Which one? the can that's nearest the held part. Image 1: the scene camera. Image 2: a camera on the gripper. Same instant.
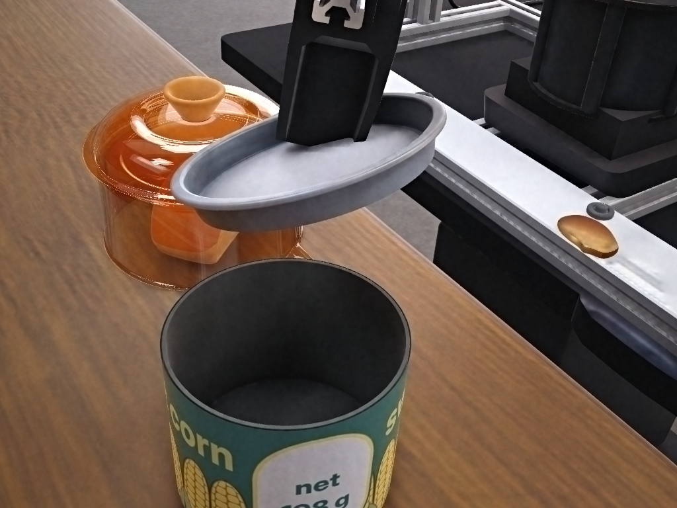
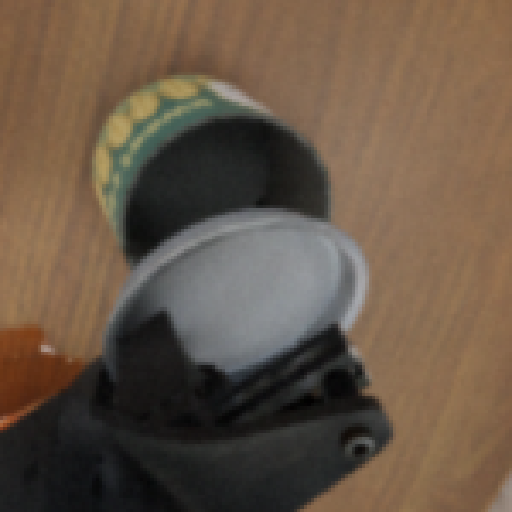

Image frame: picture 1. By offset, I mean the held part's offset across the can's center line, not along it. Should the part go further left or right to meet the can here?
left
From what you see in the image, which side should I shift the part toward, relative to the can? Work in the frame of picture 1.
The left
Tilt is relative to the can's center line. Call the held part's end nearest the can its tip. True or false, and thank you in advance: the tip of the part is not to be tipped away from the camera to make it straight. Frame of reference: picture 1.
False
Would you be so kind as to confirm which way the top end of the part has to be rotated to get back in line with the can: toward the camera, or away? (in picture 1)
Toward
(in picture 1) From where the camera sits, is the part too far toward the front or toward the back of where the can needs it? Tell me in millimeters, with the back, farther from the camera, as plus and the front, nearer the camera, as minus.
+12.3 mm
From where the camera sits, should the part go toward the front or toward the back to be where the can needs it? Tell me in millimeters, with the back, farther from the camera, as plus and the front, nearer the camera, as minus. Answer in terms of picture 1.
-12.3 mm
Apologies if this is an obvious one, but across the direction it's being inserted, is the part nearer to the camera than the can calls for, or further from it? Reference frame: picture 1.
further
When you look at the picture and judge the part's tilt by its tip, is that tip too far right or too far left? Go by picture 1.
The tip is too far right.
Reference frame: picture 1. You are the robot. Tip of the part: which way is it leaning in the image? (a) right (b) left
a
